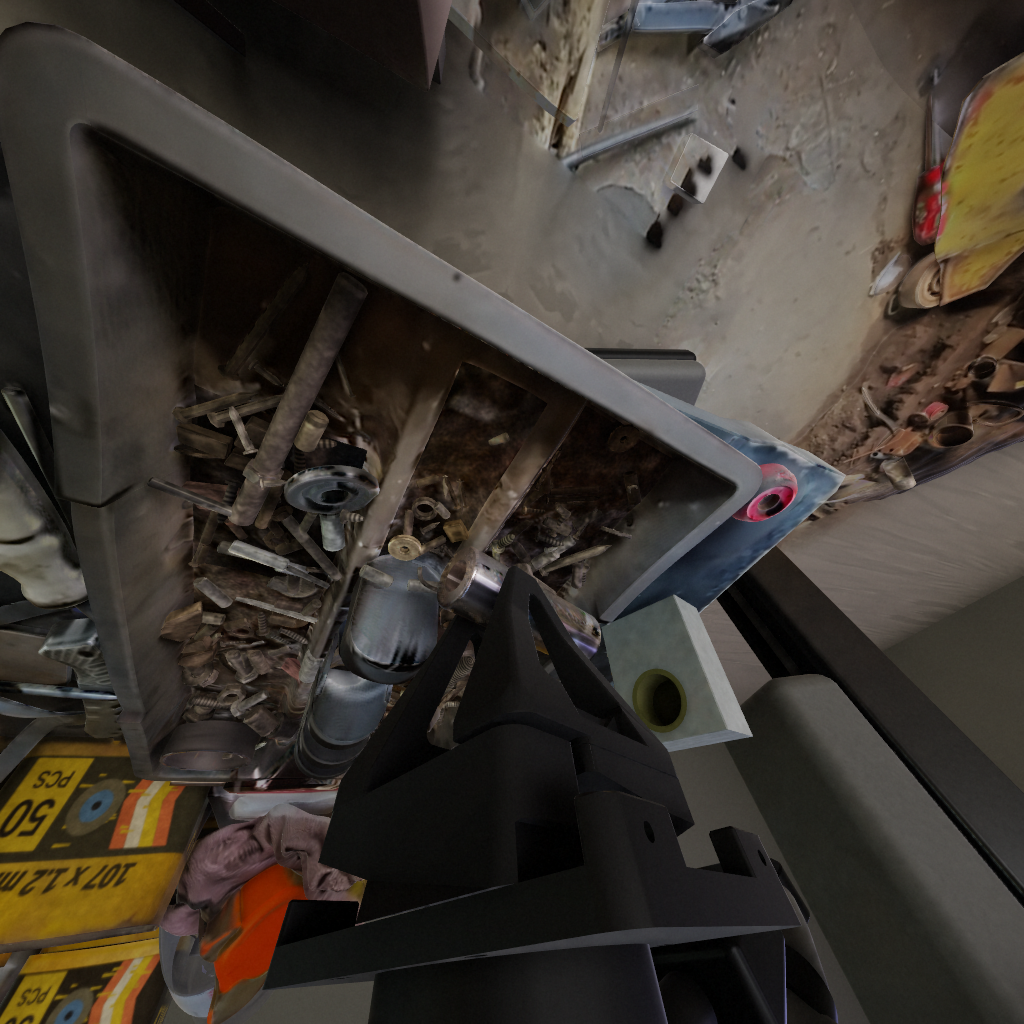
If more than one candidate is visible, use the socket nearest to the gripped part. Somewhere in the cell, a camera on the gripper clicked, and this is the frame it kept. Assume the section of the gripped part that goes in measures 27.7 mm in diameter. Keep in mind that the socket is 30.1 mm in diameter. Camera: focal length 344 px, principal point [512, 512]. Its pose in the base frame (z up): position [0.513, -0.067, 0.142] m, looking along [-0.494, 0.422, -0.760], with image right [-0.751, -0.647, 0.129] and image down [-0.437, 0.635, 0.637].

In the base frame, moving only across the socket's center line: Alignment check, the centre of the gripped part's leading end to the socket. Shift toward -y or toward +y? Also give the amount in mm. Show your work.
Move toward the bottom of the picture ≈ 17.0 mm, along [0.00, 0.64, 0.77]
Move further from the camera ≈ 1.9 mm, along [0.00, 0.77, -0.64]
y: 17.0 × 0.64 + 1.9 × 0.77 = 12.3 mm
So: +y, 12.3 mm

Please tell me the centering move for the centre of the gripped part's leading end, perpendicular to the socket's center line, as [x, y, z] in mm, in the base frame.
[0.0, 12.4, 11.9]

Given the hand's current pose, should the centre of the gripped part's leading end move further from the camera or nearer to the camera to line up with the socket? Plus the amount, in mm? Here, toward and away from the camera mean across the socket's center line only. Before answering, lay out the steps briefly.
Leading end at [580, 639], socket at [657, 699]
Gap along the axis ≈ 84.4 mm
Pushed straight in, it lands at [665, 672]
Its miss has a component of 3.0 px nearer to the camera
Scale that way ≈ 1.54 px/mm
Offset = 3.0 / 1.54 = 1.9 mm
So: further, 1.9 mm

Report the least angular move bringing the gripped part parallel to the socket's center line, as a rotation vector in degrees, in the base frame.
[0, -2, 2]

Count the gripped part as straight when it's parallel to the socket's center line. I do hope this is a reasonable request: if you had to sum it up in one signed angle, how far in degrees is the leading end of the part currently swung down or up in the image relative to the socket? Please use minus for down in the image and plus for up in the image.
-3°
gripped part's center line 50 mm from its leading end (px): [511, 605]
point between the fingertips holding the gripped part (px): [498, 590]
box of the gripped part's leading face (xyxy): [560, 613, 602, 666]
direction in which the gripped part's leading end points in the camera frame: [0.73, 0.49, 0.48]
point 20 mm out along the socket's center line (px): [640, 693]
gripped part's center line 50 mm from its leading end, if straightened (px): [508, 611]
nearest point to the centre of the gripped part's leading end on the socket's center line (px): [569, 671]
